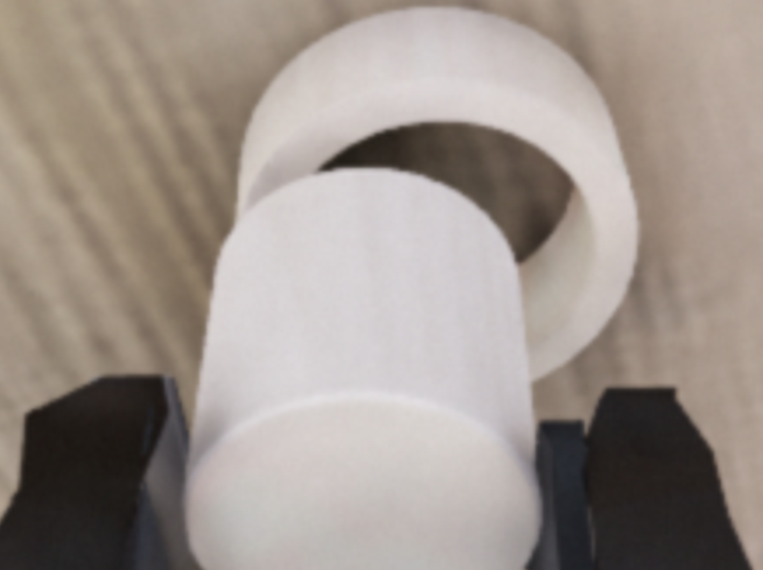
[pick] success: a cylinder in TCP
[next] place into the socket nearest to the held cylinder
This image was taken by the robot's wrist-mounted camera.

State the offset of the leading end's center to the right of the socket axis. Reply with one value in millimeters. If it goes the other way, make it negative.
-7.1
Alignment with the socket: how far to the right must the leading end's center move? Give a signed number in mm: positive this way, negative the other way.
7.1
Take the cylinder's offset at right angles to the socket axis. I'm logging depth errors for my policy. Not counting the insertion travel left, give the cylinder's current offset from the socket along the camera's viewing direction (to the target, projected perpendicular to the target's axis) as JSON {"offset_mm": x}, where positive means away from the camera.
{"offset_mm": -3.1}
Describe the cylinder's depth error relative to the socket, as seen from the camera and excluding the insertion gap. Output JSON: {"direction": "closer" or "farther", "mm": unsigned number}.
{"direction": "closer", "mm": 3.1}
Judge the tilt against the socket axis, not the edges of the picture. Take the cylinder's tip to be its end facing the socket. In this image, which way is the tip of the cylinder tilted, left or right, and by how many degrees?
Right, 2 degrees
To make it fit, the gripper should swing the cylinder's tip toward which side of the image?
Left
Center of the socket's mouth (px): (438, 259)
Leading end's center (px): (367, 293)
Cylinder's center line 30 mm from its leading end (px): (363, 527)
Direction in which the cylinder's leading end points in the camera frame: [-0.03, -0.67, 0.74]
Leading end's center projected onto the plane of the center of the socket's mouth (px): (365, 239)
